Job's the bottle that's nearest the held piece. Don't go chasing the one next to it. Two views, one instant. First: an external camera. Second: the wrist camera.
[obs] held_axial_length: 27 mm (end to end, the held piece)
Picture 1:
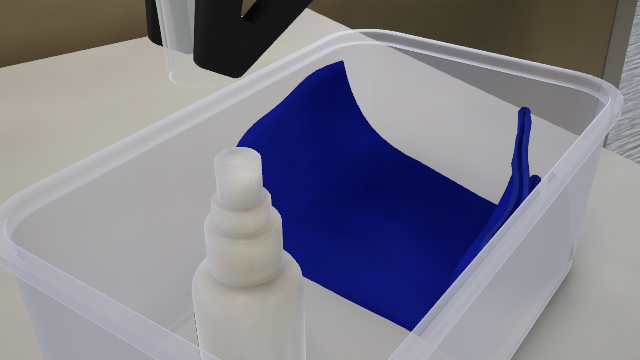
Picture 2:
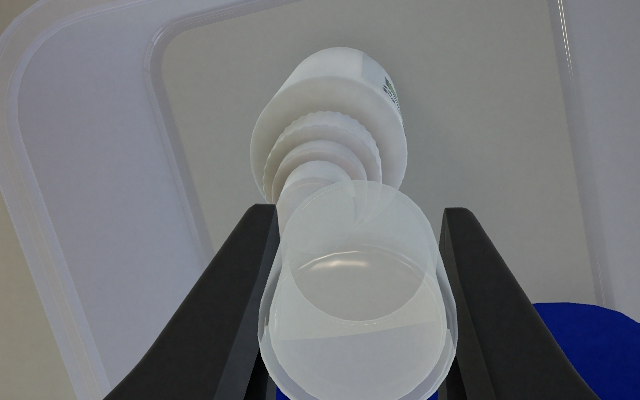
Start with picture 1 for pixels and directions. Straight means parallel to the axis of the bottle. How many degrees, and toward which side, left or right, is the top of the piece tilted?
2 degrees, left
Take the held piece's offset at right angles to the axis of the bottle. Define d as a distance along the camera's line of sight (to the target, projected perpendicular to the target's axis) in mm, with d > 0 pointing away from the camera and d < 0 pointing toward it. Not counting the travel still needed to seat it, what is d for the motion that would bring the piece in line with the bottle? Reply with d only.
-5
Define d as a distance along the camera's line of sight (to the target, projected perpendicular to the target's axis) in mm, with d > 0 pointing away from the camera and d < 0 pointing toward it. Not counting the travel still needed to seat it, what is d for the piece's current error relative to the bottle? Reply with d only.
5
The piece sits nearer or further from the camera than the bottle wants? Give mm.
Further, 5 mm.
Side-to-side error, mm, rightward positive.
-6 mm
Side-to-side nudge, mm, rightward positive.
6 mm
